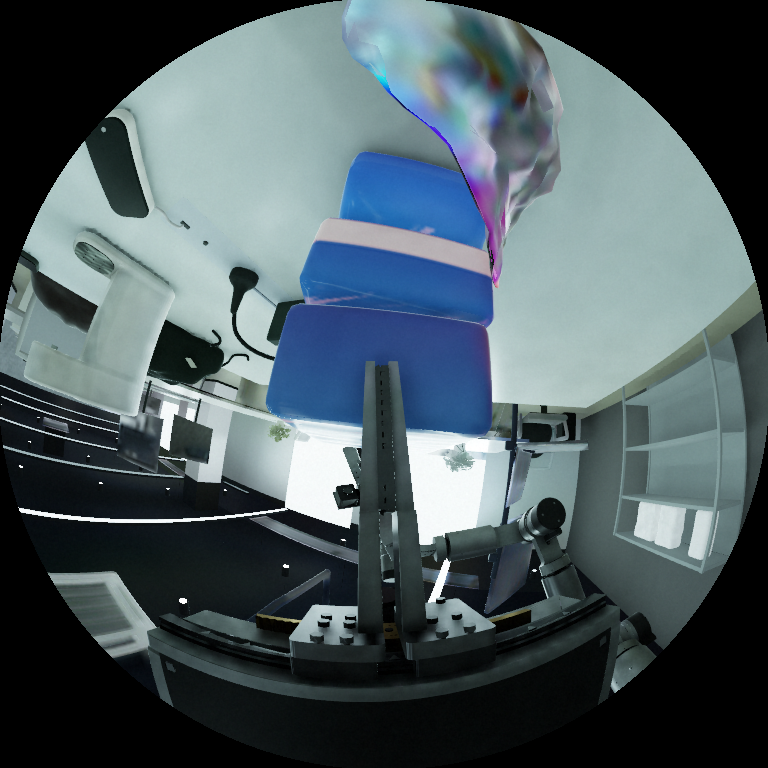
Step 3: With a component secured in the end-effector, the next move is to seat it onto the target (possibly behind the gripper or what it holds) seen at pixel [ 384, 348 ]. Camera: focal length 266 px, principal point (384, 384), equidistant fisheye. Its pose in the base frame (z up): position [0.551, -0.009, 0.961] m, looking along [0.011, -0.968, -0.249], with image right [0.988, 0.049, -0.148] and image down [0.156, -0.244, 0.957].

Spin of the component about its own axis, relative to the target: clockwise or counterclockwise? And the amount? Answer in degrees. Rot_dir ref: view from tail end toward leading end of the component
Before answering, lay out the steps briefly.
Across its leading end, its midline runs from (316, 355) to (449, 369)
Matched to the target, that would run from (315, 353) to (448, 371)
So it's rolled about 4° counterclockwise
So: counterclockwise, 4 degrees
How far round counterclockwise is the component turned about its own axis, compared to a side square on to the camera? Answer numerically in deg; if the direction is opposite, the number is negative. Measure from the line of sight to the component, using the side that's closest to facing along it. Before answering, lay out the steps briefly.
Across its leading end, its midline runs from (316, 355) to (449, 369)
Square to the camera, that would run from (316, 355) to (449, 369)
So it's rolled about 0°
So: 0
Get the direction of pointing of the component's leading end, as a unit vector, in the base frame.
[-0.05, -0.07, -1.00]
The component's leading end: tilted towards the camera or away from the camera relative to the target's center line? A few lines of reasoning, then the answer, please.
If it were straight, the component would be seen about 71° from end-on
It's seen about 67° from end-on
Its tail end leans 71 - 67 = 4° towards the camera, so its leading end points away from the camera
So: away
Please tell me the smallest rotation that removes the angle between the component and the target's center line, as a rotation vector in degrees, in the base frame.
[4, -3, 0]
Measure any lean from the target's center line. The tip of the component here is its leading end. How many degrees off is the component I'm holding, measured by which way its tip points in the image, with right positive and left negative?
-3°
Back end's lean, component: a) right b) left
a
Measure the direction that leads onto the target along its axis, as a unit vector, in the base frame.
[0.00, 0.00, -1.00]
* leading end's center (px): (383, 362)
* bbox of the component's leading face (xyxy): [298, 301, 480, 394]
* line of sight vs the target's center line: 68 degrees
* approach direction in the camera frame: [0.15, -0.96, 0.25]
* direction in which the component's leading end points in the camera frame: [0.09, -0.95, 0.31]
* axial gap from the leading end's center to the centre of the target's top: 10.6 mm
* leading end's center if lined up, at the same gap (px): (382, 362)
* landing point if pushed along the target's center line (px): (385, 348)
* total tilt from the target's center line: 5 degrees
